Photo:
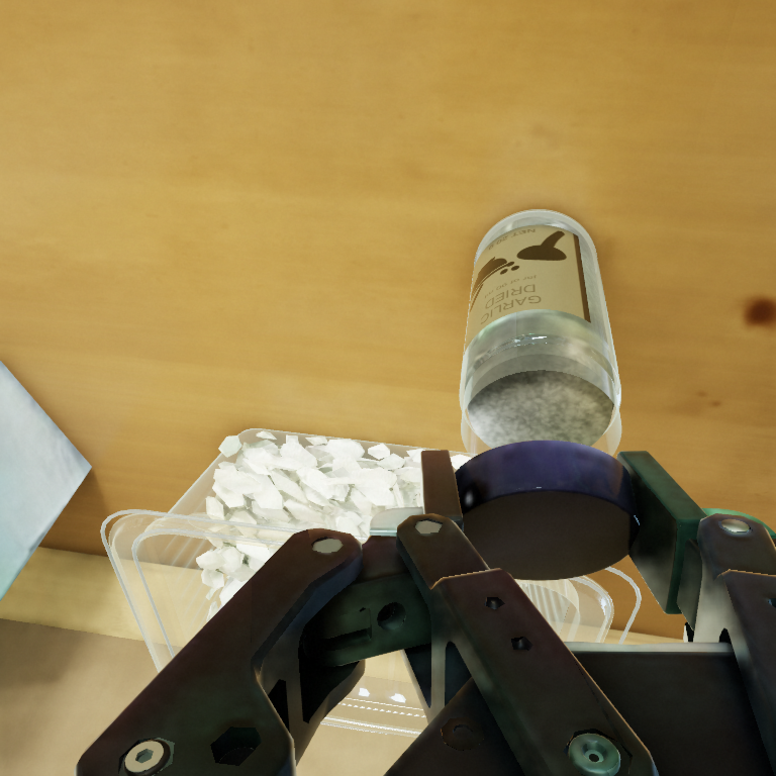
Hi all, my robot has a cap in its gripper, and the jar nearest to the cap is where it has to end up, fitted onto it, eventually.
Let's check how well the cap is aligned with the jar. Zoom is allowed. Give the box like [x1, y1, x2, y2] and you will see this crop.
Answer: [370, 320, 670, 620]
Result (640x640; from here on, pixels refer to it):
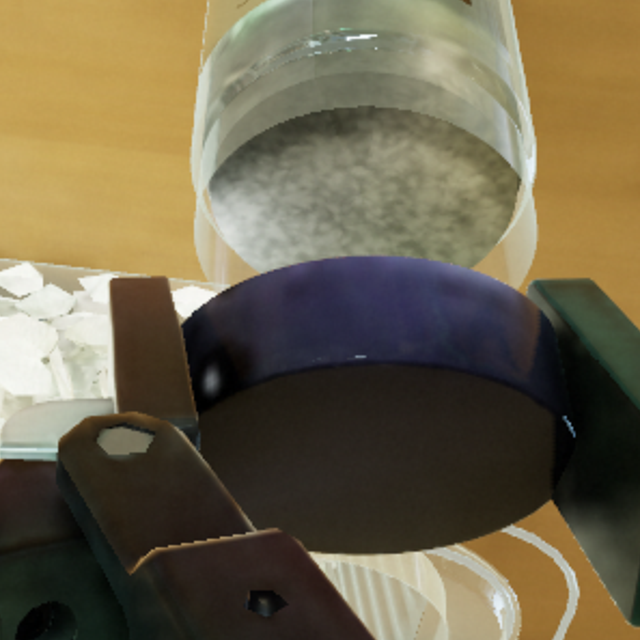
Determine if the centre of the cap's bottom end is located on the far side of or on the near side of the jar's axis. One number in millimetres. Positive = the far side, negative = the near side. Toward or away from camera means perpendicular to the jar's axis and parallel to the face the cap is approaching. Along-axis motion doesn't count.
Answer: 10.1
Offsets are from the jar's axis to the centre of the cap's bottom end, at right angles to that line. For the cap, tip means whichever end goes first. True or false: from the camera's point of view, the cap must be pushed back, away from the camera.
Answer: False
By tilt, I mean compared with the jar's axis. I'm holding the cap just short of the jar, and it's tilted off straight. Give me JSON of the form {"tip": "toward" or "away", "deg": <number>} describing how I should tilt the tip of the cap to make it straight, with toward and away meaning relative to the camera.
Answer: {"tip": "away", "deg": 11}
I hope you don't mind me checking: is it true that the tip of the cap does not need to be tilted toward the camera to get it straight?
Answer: Yes
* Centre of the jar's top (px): (360, 194)
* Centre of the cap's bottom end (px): (357, 368)
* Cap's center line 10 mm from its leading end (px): (365, 445)
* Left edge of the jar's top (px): (208, 197)
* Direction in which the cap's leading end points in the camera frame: [0.07, -0.76, 0.65]
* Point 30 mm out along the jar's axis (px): (365, 378)
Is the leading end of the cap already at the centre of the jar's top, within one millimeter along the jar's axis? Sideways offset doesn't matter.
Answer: No
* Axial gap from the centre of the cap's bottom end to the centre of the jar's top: 19.2 mm
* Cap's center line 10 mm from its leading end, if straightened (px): (359, 435)
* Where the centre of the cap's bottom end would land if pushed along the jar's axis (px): (355, 256)
